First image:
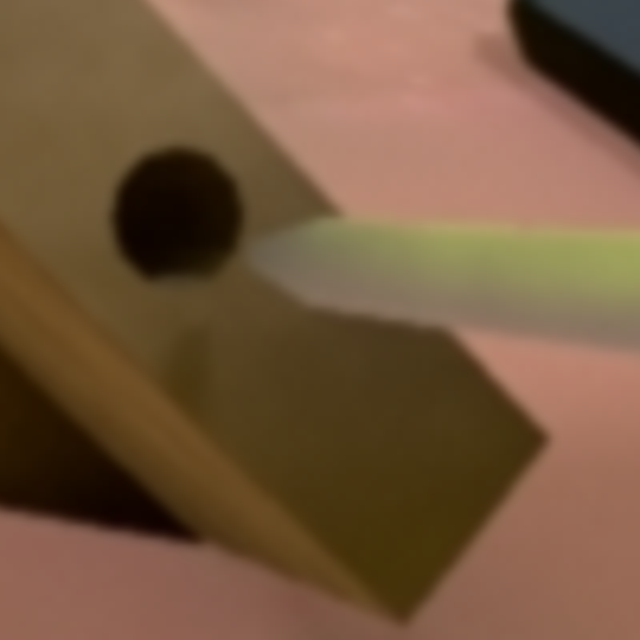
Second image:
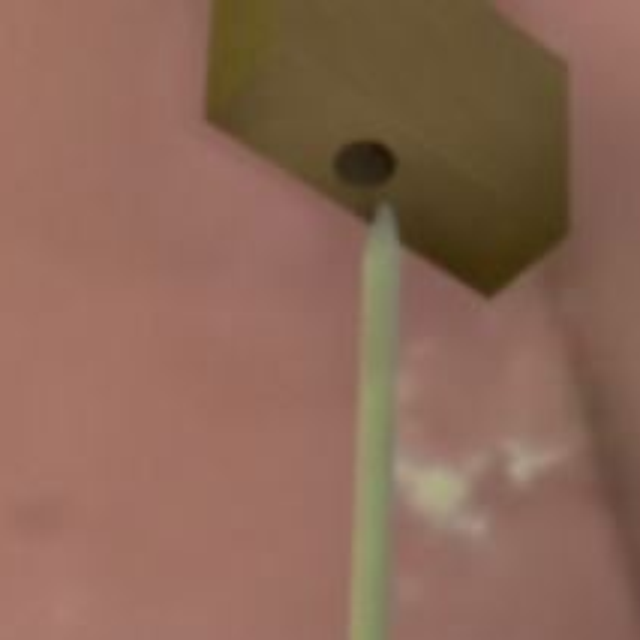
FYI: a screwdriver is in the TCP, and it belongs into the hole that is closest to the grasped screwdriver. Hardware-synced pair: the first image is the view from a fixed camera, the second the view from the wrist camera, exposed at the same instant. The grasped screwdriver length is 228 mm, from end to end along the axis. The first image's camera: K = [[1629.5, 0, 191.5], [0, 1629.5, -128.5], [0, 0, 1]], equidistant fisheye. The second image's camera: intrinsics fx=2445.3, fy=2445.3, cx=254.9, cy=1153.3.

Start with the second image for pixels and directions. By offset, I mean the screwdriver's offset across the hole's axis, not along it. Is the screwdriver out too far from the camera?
Yes

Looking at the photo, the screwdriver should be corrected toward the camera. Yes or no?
Yes

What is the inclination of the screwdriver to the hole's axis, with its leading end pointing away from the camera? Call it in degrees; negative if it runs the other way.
-2

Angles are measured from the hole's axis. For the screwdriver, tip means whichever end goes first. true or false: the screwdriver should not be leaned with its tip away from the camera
false
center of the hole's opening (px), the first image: (178, 217)
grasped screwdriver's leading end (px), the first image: (261, 254)
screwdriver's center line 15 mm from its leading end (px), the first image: (418, 272)
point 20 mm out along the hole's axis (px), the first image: (368, 218)
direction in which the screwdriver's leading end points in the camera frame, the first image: [-0.39, 0.16, 0.91]
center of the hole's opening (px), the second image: (365, 164)
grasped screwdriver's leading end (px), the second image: (384, 208)
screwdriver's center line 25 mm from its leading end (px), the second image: (378, 379)
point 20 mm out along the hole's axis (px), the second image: (359, 295)
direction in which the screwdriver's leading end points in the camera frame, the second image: [0.05, -0.93, 0.38]
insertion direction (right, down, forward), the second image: [0.05, -0.91, 0.40]
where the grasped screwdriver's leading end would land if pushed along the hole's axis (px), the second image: (385, 175)
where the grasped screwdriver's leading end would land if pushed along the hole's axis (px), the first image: (218, 252)
